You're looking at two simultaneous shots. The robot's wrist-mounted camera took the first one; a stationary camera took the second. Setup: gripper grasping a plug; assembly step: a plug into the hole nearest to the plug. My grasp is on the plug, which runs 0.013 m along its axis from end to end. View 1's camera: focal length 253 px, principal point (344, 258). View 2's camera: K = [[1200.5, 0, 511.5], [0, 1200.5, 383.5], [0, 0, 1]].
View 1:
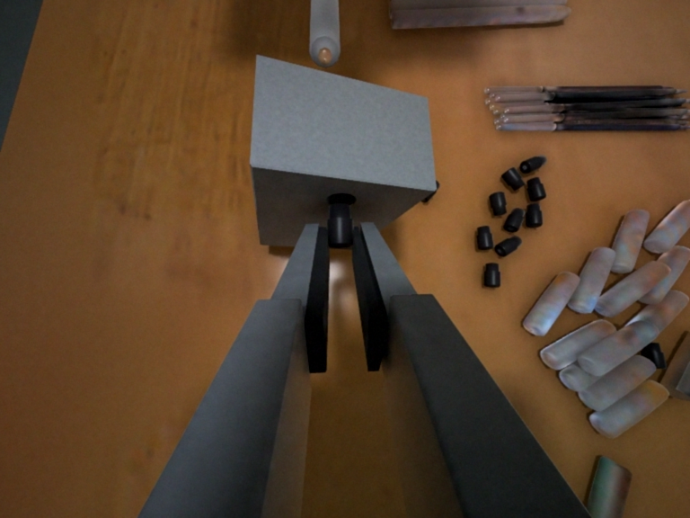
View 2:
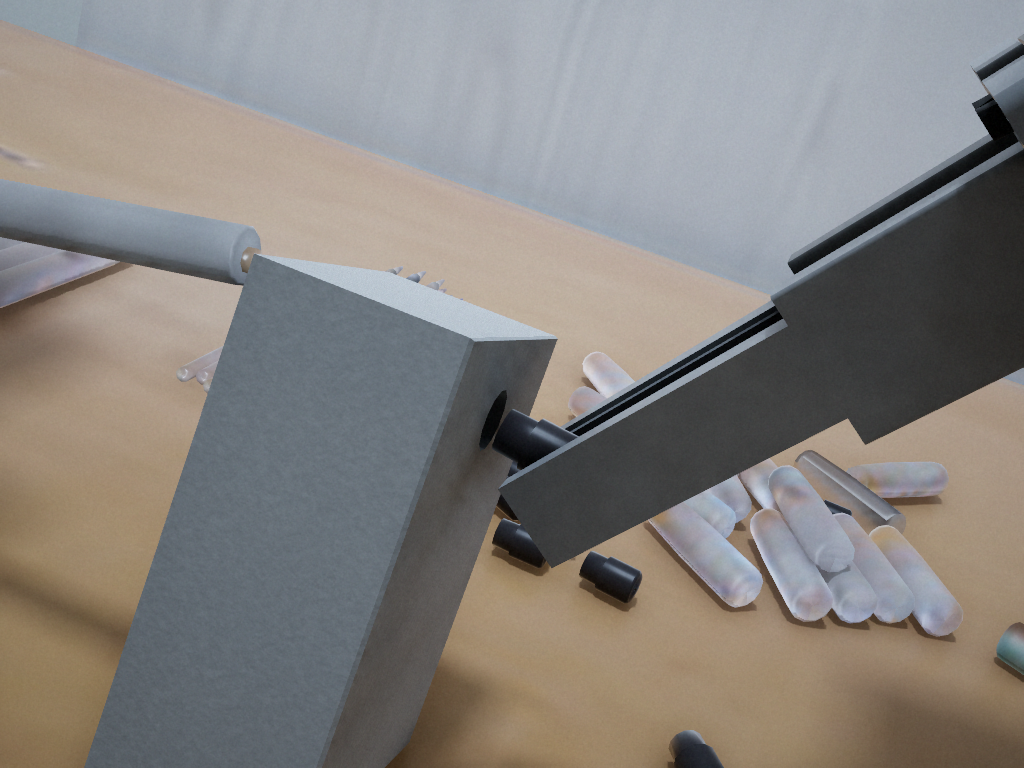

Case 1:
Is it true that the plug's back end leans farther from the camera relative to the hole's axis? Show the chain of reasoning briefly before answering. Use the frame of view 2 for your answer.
If it were straight, the plug would be seen about 78° from end-on
It's seen about 81° from end-on
Its back end leans 81 - 78 = 3° farther from the camera, so its leading end points closer to the camera
Final answer: Yes
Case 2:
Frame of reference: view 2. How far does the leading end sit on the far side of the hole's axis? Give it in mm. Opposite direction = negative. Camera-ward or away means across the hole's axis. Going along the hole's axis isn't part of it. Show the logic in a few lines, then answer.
View 2: leading end at (502, 429), hole at (493, 420)
View 1: leading end at (339, 206), hole at (341, 200)
Let g be the gap along the axis, d the offset away from view 2's camera, and s the offset downward in view 2
s ≈ 0.7 mm
In view 2 it looks 1.8 mm out along the axis: 0.98 g + 0.22 d = 1.8
In view 1 it looks -0.5 mm across the axis (right is positive): 0.9 d - 0.43 s = -0.5
Solving: g = 1.9 mm, d = -0.2 mm
Final answer: -0.2
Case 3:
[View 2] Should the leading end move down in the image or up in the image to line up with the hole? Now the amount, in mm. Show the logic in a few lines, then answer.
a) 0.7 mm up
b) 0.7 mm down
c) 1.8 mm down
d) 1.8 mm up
Leading end at (502, 429), hole at (493, 420)
Gap along the axis ≈ 1.9 mm
Pushed straight in, it lands at (491, 424)
Its miss has a component of 4.5 px down in the image
Scale that way ≈ 6.9 px/mm
Offset = 4.5 / 6.9 = 0.7 mm
Final answer: a
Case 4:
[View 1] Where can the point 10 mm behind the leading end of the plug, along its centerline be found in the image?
(340, 238)
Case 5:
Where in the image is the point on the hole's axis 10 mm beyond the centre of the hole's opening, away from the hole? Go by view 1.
(341, 231)
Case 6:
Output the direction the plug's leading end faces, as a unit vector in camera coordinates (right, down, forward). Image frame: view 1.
[-0.02, -1.00, 0.09]
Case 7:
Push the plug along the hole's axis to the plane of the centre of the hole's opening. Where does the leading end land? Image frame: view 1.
(339, 200)
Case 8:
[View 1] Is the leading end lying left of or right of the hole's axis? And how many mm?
0.5 mm left
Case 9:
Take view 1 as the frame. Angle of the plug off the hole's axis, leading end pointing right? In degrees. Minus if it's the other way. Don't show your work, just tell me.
0
